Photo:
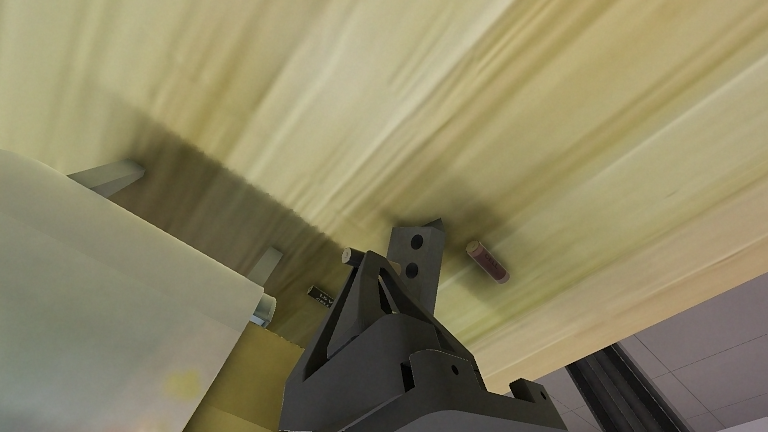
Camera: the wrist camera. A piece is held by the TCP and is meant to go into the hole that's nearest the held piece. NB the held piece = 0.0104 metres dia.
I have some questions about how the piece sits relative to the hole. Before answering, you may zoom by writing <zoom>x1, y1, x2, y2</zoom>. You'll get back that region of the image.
<zoom>370, 220, 470, 320</zoom>
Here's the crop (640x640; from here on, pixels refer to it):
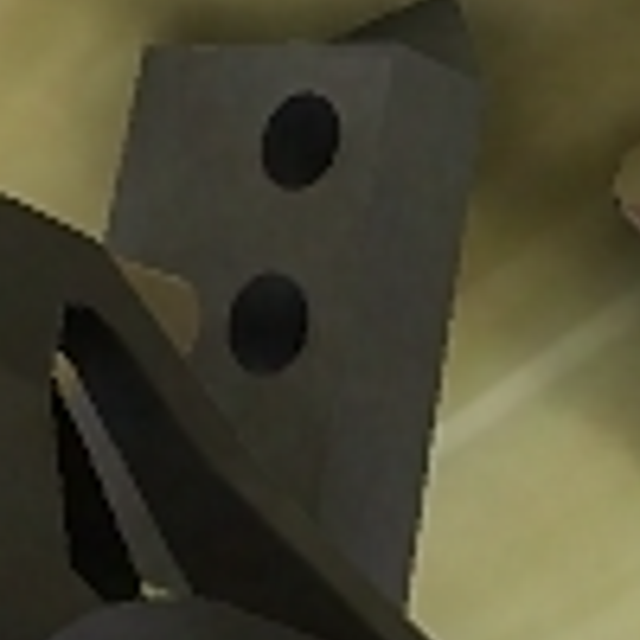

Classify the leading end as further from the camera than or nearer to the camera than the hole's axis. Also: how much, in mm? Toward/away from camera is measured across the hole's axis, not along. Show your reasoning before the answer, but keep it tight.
Leading end at (168, 325), hole at (267, 323)
Gap along the axis ≈ 15.3 mm
Pushed straight in, it lands at (258, 350)
Its miss has a component of 2.1 px further from the camera
Scale that way ≈ 6.68 px/mm
Offset = 2.1 / 6.68 = 0.3 mm
Answer: Further, 0.3 mm

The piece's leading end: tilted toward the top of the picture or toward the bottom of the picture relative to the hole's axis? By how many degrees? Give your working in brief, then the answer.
Leading end at (168, 325)
10 mm back along its center line: (103, 305)
If it were straight, that would be at (104, 308)
The difference has a component of 2.3 px toward the top of the picture
At about 9.67 px/mm, that's 2.3 / 9.67 = 0.2 mm
Its rear end leans asin(0.2 / 10) = 1° that way, so its leading end points toward the bottom of the picture
Answer: Down, 1°

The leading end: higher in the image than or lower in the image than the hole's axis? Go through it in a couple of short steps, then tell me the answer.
Leading end at (168, 325), hole at (267, 323)
Gap along the axis ≈ 15.3 mm
Pushed straight in, it lands at (258, 350)
Its miss has a component of 28.0 px toward the bottom of the picture
Scale that way ≈ 8.85 px/mm
Offset = 28.0 / 8.85 = 3.2 mm
Answer: Lower

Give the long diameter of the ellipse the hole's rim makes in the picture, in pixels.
106 px

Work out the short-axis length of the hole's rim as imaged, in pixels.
79 px

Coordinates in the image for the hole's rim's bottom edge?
(253, 375)

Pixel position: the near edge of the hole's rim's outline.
(306, 334)

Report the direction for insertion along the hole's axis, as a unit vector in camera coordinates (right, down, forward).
[0.70, 0.32, 0.64]

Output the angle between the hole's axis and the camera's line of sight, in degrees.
41°

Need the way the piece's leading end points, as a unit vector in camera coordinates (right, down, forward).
[0.72, 0.34, 0.61]
